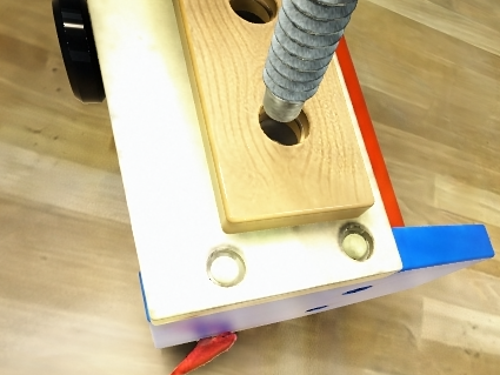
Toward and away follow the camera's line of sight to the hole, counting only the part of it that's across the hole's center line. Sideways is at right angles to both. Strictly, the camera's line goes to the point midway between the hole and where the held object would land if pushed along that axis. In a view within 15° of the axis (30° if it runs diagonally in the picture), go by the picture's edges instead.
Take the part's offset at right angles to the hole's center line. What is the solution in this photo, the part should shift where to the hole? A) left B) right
B

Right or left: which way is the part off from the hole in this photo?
It's off to the left.

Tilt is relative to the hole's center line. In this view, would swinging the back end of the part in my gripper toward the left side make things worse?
Yes

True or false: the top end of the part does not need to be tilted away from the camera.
True

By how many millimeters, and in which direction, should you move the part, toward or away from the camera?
7.7 mm away from the camera

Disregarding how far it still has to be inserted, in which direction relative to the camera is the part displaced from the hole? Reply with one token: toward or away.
toward
